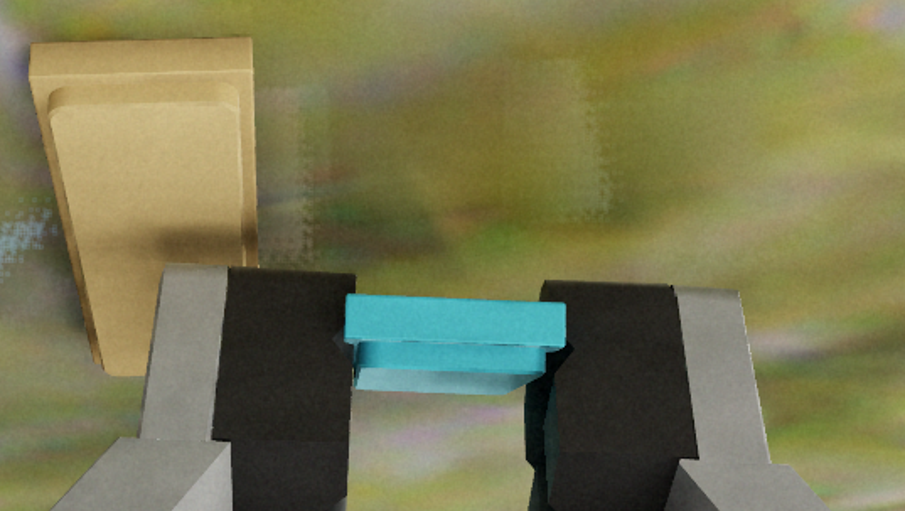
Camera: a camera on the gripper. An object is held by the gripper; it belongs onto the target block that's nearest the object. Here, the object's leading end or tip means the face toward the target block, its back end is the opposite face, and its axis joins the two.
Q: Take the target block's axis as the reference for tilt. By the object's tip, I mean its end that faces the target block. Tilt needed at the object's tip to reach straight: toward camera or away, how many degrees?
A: Away, 21°

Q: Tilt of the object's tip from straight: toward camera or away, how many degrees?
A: Toward, 21°

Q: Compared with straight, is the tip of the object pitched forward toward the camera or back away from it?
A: The tip is pitched forward toward the camera.

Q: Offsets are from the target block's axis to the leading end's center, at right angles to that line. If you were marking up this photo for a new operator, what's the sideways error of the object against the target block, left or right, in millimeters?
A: Right, 22.5 mm

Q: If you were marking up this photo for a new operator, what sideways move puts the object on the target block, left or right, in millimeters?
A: Left, 22.5 mm

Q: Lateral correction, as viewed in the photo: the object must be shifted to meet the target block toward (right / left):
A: Left

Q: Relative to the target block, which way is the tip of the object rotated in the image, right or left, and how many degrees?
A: Right, 6 degrees

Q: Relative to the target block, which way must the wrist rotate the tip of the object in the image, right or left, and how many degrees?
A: Left, 6 degrees
